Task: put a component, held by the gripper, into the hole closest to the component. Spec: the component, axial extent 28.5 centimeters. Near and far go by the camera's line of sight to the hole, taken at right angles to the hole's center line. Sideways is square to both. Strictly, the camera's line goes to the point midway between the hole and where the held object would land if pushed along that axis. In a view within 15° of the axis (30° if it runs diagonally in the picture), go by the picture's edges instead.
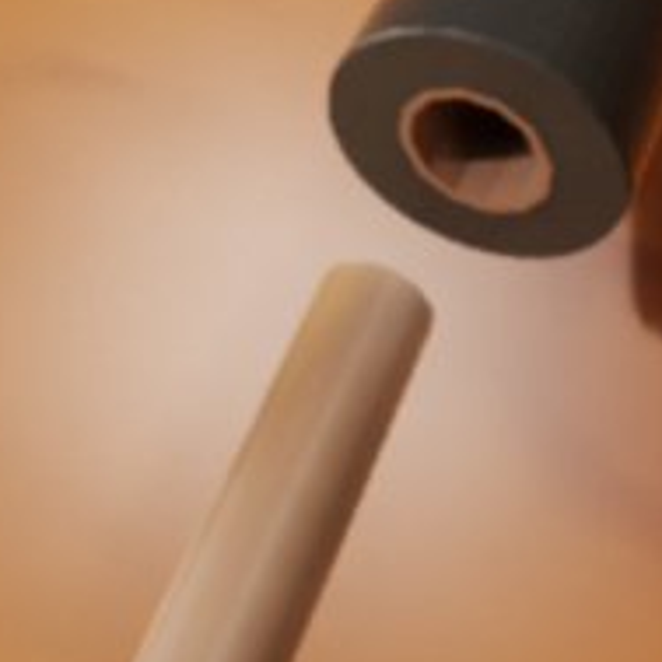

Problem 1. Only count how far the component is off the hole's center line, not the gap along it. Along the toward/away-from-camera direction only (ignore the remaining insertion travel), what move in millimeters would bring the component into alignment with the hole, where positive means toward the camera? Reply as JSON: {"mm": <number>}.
{"mm": -2}
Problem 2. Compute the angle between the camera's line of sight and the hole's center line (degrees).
54°
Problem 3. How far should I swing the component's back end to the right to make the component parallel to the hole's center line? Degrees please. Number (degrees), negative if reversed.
-3
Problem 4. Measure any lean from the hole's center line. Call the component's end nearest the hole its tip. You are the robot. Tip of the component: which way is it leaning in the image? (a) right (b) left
b
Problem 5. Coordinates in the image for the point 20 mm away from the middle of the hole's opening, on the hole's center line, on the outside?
(369,359)
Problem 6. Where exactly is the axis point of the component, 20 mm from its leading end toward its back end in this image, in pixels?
(257,560)
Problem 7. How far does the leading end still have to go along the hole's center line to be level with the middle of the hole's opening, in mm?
16 mm
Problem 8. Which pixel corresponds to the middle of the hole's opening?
(475,152)
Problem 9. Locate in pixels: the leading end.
(380,294)
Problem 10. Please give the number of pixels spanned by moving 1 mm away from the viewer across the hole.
7.5
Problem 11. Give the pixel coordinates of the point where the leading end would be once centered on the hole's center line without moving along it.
(393,313)
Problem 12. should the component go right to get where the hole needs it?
yes
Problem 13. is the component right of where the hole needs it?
no
